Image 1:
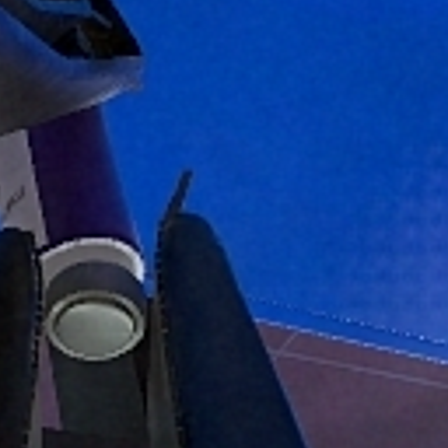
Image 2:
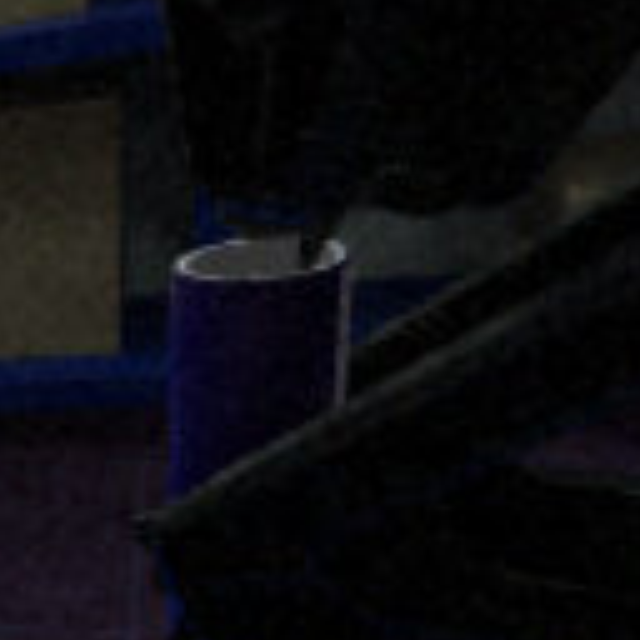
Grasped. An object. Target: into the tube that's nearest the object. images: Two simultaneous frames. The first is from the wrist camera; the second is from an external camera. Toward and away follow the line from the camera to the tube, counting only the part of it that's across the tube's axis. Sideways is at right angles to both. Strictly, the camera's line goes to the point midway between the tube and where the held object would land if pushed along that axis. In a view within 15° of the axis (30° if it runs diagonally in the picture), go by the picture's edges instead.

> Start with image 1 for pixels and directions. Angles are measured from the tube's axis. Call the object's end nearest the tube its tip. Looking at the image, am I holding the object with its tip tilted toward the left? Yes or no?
No
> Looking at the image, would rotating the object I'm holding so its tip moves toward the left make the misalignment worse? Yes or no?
No
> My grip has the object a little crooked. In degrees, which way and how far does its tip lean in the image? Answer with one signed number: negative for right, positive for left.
-11°
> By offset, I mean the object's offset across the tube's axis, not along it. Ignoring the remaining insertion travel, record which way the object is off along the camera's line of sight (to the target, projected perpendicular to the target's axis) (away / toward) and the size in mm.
Toward, 6 mm
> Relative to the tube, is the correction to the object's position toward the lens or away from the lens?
Away from the lens
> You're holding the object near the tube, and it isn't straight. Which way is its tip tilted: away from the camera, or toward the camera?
away
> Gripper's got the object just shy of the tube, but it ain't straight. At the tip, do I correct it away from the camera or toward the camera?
Toward
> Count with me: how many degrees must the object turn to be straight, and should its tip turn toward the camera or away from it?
5 degrees, toward the camera.
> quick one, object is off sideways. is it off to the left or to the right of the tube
to the right
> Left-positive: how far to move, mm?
1 mm
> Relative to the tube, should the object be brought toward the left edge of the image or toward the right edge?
It should be brought toward the left edge.
